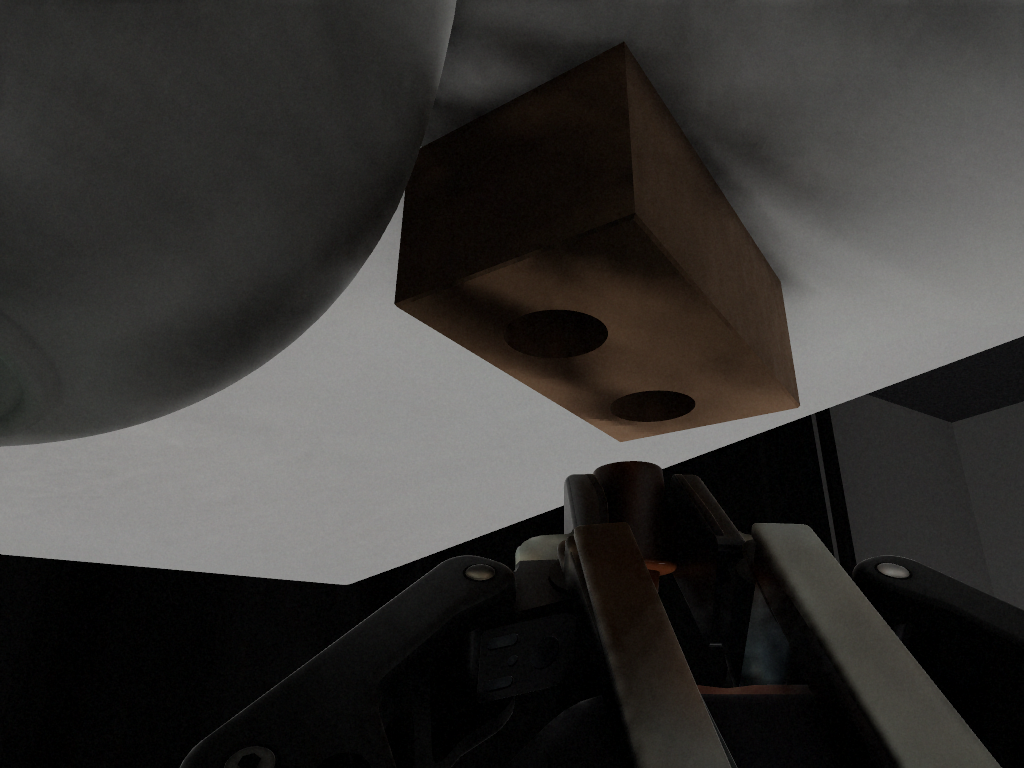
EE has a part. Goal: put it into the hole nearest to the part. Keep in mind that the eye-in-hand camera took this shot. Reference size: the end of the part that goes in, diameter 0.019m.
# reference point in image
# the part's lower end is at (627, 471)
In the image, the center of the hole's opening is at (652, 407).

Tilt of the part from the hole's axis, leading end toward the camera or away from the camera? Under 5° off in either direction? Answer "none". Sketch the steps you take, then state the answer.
If it were straight, the part would be seen about 73° from end-on
It's seen about 73° from end-on
Its rear end leans 73 - 73 = 0°
Answer: none

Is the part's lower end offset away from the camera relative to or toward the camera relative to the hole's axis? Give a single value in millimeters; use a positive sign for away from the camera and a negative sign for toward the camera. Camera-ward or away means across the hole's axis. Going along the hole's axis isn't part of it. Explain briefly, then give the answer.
Leading end at (627, 471), hole at (652, 407)
Gap along the axis ≈ 15.8 mm
Pushed straight in, it lands at (624, 411)
Its miss has a component of 3.0 px away from the camera
Scale that way ≈ 1.45 px/mm
Offset = 3.0 / 1.45 = 2.1 mm
Answer: 2.1

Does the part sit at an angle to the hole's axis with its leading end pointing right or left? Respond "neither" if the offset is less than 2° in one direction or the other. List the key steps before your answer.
Leading end at (627, 471)
10 mm back along its center line: (630, 511)
If it were straight, that would be at (629, 511)
The difference has a component of 1.0 px right
At about 4.22 px/mm, that's 1.0 / 4.22 = 0.2 mm
Its rear end leans asin(0.2 / 10) = 1° that way, so its leading end points left
Answer: neither

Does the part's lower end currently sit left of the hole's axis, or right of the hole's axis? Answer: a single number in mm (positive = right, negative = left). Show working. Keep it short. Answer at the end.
Leading end at (627, 471), hole at (652, 407)
Gap along the axis ≈ 15.8 mm
Pushed straight in, it lands at (624, 411)
Its miss has a component of 28.1 px left
Scale that way ≈ 4.02 px/mm
Offset = 28.1 / 4.02 = 7.0 mm
Answer: -7.0

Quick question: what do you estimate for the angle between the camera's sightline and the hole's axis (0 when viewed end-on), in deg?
68

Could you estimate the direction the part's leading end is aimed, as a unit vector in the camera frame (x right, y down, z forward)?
[-0.01, -0.91, 0.41]

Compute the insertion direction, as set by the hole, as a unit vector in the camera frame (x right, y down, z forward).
[0.02, -0.92, 0.40]

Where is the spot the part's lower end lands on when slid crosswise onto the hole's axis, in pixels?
(656, 467)
